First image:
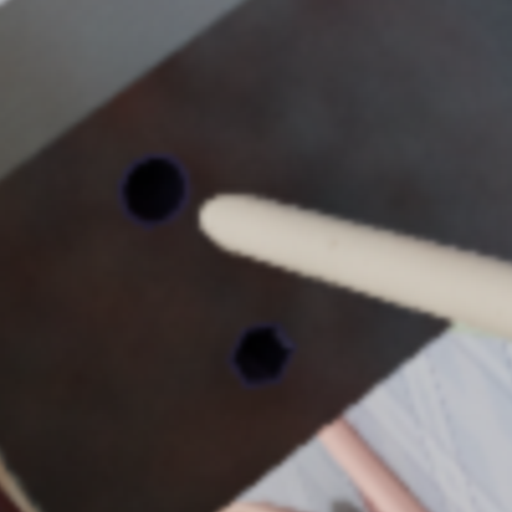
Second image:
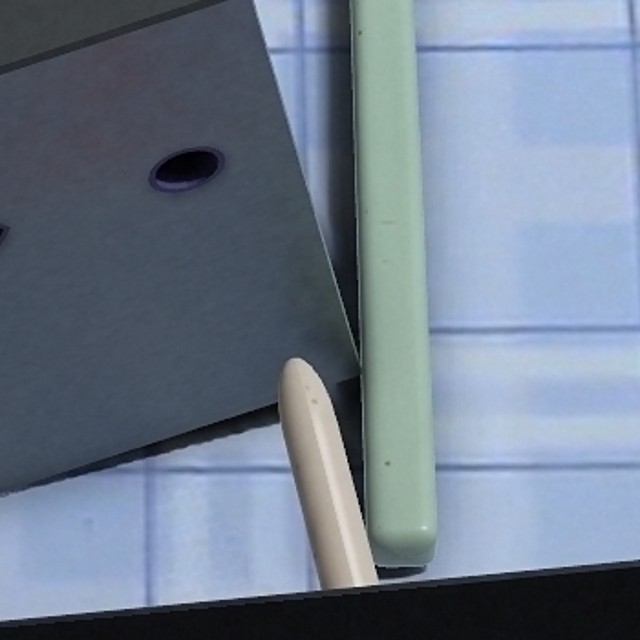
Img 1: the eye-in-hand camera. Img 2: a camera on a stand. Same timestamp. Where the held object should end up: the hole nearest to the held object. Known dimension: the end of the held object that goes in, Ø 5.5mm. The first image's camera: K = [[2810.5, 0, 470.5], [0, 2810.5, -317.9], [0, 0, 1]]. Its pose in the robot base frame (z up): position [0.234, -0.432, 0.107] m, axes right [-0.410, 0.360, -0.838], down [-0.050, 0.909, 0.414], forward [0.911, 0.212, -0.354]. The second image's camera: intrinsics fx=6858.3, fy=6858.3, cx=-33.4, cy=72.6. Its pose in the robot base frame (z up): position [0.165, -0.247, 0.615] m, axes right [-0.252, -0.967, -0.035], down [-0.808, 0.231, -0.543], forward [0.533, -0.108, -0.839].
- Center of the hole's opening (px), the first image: [154, 190]
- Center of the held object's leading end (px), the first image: [207, 213]
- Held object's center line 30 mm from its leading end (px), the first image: [389, 265]
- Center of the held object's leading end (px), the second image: [292, 358]
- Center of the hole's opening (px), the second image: [186, 169]
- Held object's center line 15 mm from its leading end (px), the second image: [329, 506]
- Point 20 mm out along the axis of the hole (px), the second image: [243, 341]
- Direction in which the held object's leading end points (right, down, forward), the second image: [-0.22, -0.91, 0.35]
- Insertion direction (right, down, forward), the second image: [-0.25, -0.81, 0.53]
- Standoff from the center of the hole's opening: 23.5 mm
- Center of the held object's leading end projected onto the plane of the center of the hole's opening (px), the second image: [224, 155]
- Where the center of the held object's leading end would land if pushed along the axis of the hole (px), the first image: [131, 162]
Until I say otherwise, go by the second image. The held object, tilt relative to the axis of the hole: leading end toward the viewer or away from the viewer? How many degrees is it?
Toward, 11.7°
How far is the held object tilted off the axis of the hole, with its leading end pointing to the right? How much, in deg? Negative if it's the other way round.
4.1
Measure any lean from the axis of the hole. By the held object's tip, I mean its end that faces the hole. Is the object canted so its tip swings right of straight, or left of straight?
Right
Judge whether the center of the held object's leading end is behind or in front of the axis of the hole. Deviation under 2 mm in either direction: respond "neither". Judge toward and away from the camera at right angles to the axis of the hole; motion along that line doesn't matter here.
neither
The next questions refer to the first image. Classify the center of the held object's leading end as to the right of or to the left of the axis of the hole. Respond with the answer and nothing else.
Left
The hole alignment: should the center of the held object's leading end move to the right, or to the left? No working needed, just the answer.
Right
